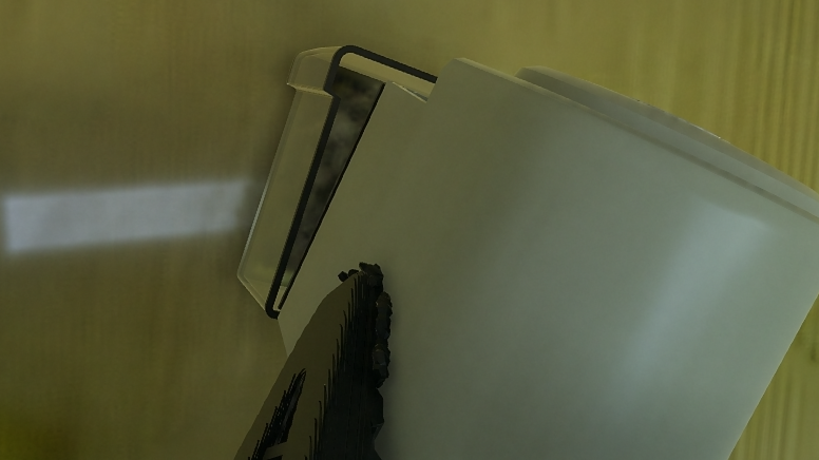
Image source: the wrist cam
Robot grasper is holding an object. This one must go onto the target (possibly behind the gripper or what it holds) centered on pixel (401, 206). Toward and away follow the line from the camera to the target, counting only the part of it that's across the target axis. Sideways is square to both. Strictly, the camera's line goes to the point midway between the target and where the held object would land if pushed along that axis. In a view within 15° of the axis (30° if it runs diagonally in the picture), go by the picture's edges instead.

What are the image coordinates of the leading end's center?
(440, 240)

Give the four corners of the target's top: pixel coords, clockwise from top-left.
(339, 38), (534, 111), (454, 355), (249, 315)

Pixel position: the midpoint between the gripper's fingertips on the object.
(502, 328)

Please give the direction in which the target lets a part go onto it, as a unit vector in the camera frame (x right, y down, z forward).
[-0.45, -0.14, 0.88]

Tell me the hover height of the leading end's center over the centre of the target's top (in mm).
13.2 mm

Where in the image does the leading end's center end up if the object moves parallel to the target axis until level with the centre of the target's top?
(414, 226)

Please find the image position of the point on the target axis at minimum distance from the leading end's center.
(427, 219)

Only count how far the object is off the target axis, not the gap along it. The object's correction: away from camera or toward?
Toward the camera.

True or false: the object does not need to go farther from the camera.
True

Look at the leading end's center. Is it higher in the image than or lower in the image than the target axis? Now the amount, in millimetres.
lower, 2.3 mm

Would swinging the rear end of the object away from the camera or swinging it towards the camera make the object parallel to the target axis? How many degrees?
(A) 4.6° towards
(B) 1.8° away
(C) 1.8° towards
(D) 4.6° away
D

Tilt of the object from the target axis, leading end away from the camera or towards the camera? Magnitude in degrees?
away, 4.6°

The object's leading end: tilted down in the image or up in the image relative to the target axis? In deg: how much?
up, 8.4°

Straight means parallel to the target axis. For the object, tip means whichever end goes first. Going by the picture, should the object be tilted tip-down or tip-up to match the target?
tip-down

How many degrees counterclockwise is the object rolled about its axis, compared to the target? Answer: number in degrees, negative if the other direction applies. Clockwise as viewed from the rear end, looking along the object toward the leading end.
-4.6

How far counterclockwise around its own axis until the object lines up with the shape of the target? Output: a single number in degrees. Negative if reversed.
+4.6
